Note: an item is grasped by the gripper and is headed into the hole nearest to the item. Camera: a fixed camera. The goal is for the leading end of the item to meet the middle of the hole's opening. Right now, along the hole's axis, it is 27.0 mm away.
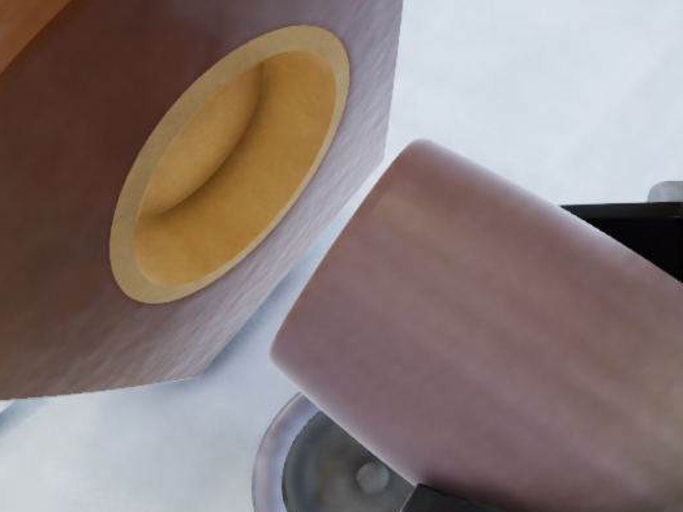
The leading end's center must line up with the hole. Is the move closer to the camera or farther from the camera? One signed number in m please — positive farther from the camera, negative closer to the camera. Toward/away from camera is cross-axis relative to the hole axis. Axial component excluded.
-0.0007
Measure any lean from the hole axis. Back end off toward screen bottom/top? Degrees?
Toward screen top, 4°
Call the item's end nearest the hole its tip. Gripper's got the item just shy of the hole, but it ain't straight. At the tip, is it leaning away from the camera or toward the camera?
Toward
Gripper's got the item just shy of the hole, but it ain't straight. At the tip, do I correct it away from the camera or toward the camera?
Away
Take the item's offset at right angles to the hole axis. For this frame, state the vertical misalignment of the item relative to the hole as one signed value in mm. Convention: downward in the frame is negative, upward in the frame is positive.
+1.1 mm
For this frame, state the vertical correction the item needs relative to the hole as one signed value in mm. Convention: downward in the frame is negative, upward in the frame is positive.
-1.1 mm
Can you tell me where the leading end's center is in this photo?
(344, 248)
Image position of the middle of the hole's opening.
(248, 178)
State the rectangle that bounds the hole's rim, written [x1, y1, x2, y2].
[133, 50, 335, 285]
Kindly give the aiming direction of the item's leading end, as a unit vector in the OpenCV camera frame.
[-0.81, -0.56, 0.17]
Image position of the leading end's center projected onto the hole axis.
(341, 252)
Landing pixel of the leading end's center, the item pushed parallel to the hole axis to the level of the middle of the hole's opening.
(252, 175)
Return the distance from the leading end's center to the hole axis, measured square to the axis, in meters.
0.0013 m
